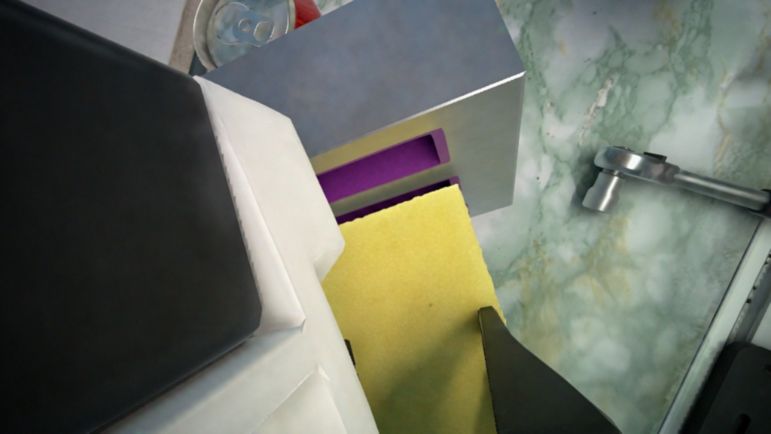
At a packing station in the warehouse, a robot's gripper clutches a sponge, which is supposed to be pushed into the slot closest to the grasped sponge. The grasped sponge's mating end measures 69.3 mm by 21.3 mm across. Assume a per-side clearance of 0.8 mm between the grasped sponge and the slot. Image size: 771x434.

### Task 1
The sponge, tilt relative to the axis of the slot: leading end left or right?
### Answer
Left
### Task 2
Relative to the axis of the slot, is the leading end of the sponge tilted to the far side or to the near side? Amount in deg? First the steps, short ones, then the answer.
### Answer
If it were straight, the sponge would be seen about 71° from end-on
It's seen about 82° from end-on
Its back end leans 82 - 71 = 11° to the far side, so its leading end points to the near side
So: 11° to the near side
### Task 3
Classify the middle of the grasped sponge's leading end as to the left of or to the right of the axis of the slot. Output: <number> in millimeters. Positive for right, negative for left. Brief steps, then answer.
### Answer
Leading end at (382, 212), slot at (378, 212)
Gap along the axis ≈ 4.0 mm
Pushed straight in, it lands at (380, 204)
Its miss has a component of 3.6 px right
Scale that way ≈ 2.23 px/mm
Offset = 3.6 / 2.23 = 1.6 mm
So: 1.6
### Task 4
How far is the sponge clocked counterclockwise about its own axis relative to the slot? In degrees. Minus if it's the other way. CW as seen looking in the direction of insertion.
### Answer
1
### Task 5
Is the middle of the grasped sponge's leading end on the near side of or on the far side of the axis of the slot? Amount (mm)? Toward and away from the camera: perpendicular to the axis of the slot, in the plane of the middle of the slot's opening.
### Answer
9.7 mm to the near side
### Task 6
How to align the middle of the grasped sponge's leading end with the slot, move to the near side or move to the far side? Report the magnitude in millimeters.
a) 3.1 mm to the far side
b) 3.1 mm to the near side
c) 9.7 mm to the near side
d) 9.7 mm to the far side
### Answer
d
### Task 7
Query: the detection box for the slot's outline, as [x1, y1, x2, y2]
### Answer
[298, 178, 455, 238]
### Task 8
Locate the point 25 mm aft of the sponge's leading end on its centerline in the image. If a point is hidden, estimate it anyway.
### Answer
(399, 268)
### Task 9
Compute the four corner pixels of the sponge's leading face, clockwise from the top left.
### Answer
(302, 236), (457, 182), (461, 189), (324, 236)
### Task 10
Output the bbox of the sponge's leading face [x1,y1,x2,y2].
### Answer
[302, 182, 461, 236]
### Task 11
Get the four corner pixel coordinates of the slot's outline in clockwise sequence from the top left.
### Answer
(298, 229), (449, 178), (455, 195), (322, 238)
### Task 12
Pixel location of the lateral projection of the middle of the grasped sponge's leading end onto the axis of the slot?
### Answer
(380, 220)
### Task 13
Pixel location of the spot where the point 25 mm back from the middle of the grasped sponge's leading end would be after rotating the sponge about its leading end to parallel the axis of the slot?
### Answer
(395, 268)
